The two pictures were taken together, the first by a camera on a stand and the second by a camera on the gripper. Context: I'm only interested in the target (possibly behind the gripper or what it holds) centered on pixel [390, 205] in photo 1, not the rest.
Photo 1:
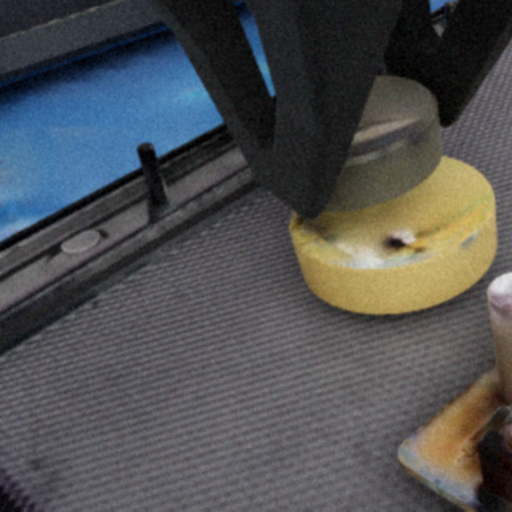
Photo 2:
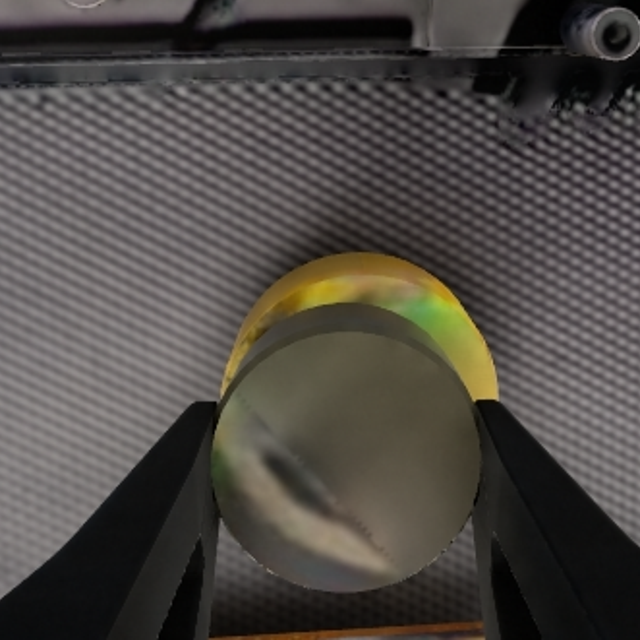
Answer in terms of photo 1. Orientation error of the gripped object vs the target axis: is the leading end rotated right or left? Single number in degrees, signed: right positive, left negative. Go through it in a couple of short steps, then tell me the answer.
Leading end at (360, 163)
10 mm back along its center line: (348, 117)
If it were straight, that would be at (350, 116)
The difference has a component of 2.8 px left
At about 5.53 px/mm, that's 2.8 / 5.53 = 0.5 mm
Its tail end leans asin(0.5 / 10) = 3° that way, so its leading end points right
Answer: 3
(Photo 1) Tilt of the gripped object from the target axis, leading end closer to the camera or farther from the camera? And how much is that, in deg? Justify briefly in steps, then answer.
Leading end at (360, 163)
10 mm back along its center line: (348, 117)
If it were straight, that would be at (350, 116)
The difference has a component of 0.4 px farther from the camera
At about 2.56 px/mm, that's 0.4 / 2.56 = 0.2 mm
Its tail end leans asin(0.2 / 10) = 1° that way, so its leading end points closer to the camera
Answer: 1° closer
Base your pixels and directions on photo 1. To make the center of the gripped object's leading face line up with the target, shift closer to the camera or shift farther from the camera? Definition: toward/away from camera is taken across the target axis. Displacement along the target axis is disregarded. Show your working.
Photo 1: leading end at (360, 163), target at (390, 205)
Photo 2: leading end at (345, 421), target at (361, 408)
Let g be the gap along the axis, d the offset away from photo 1's camera, and s the offset to the right in photo 1
s ≈ -4.1 mm
In photo 1 it looks 8.5 mm out along the axis: 0.84 g + 0.54 d + 0.01 s = 8.5
In photo 2 it looks 1.3 mm out along the axis: 0.47 g - 0.63 d + 0.62 s = 1.3
Solving: g = 9.5 mm, d = 1.0 mm
Answer: closer
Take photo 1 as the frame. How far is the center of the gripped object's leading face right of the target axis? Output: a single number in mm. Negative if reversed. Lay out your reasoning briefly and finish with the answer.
Leading end at (360, 163), target at (390, 205)
Gap along the axis ≈ 9.4 mm
Pushed straight on, it lands at (368, 206)
Its miss has a component of 21.7 px left
Scale that way ≈ 5.28 px/mm
Offset = 21.7 / 5.28 = 4.1 mm
Answer: -4.1
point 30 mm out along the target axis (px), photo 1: (363, 62)
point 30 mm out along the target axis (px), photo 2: (379, 553)
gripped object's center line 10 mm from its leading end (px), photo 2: (346, 462)
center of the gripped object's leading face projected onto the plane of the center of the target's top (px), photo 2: (342, 386)
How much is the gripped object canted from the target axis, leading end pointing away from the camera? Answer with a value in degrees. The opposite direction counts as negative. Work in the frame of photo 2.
3
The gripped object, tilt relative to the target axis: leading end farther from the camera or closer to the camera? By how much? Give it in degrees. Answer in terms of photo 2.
3° farther
